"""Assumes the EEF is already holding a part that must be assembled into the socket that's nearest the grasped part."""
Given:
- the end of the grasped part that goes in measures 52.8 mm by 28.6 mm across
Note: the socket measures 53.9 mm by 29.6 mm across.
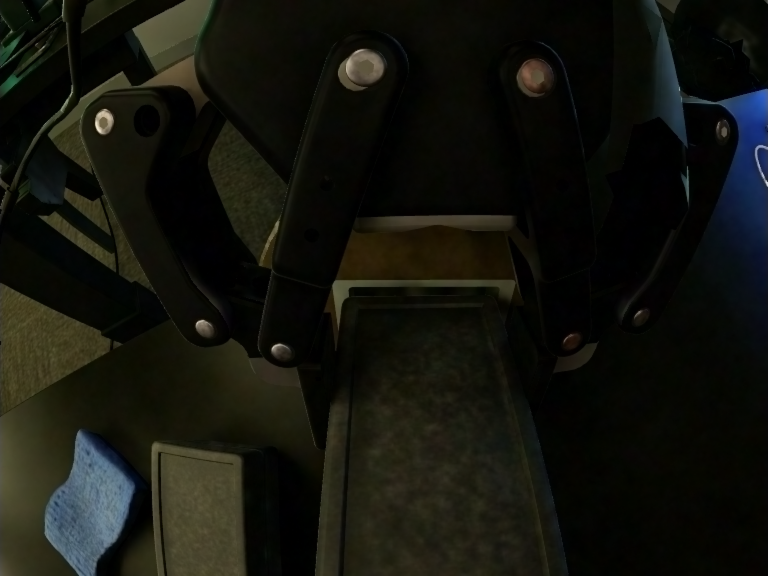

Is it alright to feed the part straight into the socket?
Not yet. Move the part 2 mm right and 1 mm to the far side. Then push it straight in.
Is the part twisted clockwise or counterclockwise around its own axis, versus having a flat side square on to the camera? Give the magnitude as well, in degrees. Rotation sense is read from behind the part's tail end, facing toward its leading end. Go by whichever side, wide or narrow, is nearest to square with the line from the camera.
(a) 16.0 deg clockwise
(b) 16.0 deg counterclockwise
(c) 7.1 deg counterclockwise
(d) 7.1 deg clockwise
d
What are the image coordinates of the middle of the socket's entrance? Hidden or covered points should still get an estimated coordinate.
(423, 317)
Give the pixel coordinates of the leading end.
(418, 322)
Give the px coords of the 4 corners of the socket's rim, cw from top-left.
(348, 287), (500, 286), (486, 342), (354, 344)
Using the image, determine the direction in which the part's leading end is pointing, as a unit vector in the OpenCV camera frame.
[0.00, -0.63, 0.78]
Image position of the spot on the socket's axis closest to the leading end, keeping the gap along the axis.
(424, 323)
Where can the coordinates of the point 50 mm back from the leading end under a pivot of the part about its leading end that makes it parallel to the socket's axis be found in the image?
(427, 448)
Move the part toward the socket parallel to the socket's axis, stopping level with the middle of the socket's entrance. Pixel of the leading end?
(417, 316)
